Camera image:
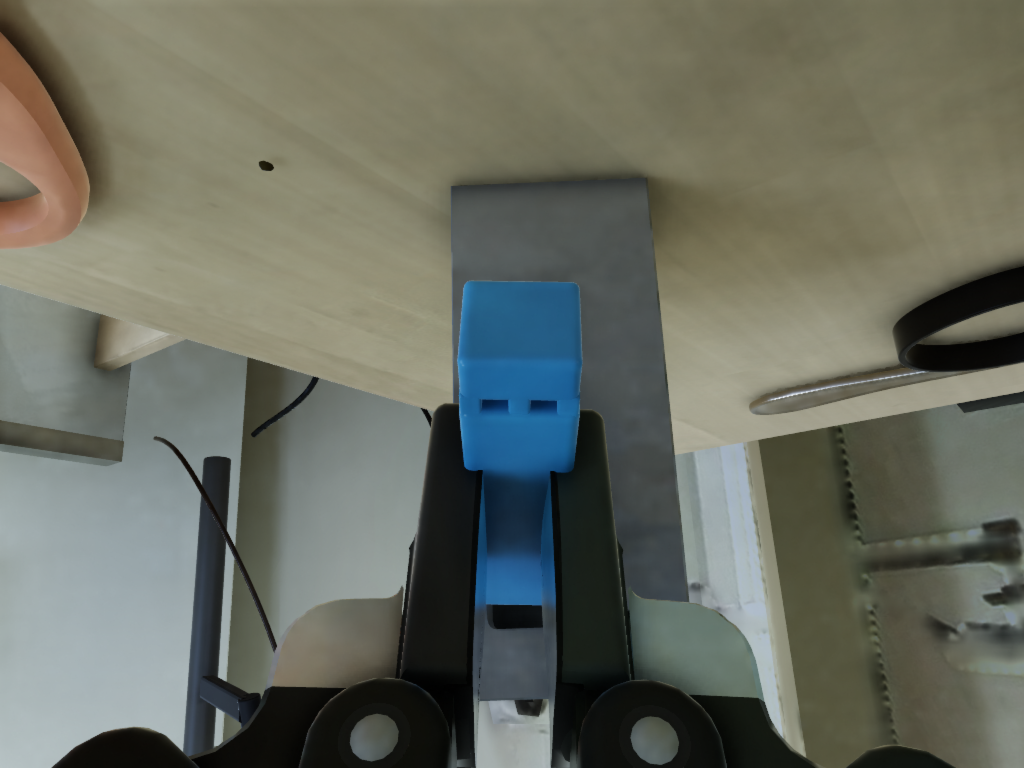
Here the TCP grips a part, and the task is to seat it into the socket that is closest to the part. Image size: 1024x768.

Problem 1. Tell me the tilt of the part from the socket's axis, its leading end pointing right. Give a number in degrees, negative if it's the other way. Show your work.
Leading end at (518, 573)
50 mm back along its center line: (522, 385)
If it were straight, that would be at (508, 535)
The difference has a component of 13.8 px right
At about 9.71 px/mm, that's 13.8 / 9.71 = 1.4 mm
Its rear end leans asin(1.4 / 50) = 2° that way, so its leading end points left
Answer: -2
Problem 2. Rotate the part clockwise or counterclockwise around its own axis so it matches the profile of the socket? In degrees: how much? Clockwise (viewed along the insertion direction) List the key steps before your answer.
Across its leading end, its midline runs from (478, 572) to (557, 574)
Matched to the socket, that would run from (478, 574) to (557, 572)
So it's rolled about 3° clockwise
Answer: 3 deg counterclockwise
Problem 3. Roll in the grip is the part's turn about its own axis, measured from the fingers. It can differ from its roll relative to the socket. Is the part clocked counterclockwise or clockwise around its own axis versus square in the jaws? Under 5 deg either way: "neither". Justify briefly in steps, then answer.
Across its leading end, its midline runs from (478, 572) to (557, 574)
Square in the fingers, that would run from (478, 572) to (557, 574)
So it's rolled about 0°
Answer: neither
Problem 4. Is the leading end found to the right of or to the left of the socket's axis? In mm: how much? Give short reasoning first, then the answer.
Leading end at (518, 573), socket at (535, 579)
Gap along the axis ≈ 12.9 mm
Pushed straight in, it lands at (519, 579)
Its miss has a component of 15.5 px left
Scale that way ≈ 5.73 px/mm
Offset = 15.5 / 5.73 = 2.7 mm
Answer: 2.7 mm left
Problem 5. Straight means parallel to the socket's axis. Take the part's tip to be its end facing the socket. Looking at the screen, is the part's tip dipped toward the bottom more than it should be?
Yes
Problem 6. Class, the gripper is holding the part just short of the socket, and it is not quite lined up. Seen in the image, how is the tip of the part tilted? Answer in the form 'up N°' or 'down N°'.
down 19°
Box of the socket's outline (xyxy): [485, 531, 586, 629]
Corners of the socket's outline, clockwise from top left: (485, 535), (581, 531), (586, 626), (487, 629)
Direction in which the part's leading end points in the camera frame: [0.00, 0.60, 0.80]
